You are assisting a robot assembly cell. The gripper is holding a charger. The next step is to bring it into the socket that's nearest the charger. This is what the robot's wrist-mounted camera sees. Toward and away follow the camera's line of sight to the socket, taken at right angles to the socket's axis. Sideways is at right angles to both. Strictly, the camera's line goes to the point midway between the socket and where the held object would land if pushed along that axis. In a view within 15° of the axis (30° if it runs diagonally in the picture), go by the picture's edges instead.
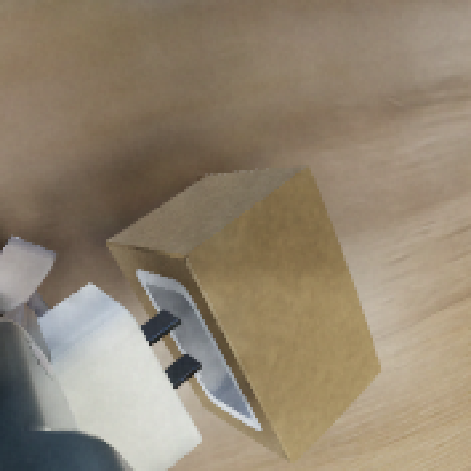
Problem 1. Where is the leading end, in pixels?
(184, 338)

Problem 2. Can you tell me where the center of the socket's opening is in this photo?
(199, 353)

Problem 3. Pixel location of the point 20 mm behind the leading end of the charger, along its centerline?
(105, 398)

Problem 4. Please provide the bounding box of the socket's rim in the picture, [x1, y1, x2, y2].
[142, 281, 255, 422]

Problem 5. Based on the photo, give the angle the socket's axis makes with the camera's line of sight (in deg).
74°

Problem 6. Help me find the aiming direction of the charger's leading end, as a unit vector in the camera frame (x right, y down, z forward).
[0.77, -0.54, 0.34]

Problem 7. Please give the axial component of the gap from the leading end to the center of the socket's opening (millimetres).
5 mm

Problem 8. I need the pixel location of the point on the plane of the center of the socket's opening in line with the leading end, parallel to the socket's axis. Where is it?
(202, 324)

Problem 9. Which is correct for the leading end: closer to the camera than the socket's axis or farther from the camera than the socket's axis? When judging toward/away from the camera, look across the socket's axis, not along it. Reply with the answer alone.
closer

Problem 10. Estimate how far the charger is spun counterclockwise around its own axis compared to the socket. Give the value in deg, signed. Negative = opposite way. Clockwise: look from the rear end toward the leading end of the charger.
-9

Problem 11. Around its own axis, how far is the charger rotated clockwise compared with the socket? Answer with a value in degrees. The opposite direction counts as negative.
9

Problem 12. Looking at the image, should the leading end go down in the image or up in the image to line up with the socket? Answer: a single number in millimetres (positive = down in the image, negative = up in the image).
5

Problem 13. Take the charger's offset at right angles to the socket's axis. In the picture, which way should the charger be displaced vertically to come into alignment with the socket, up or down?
Down

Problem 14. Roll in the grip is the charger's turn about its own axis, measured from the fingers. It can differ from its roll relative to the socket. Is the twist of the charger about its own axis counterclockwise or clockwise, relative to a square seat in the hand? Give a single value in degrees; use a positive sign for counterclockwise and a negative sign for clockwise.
-15
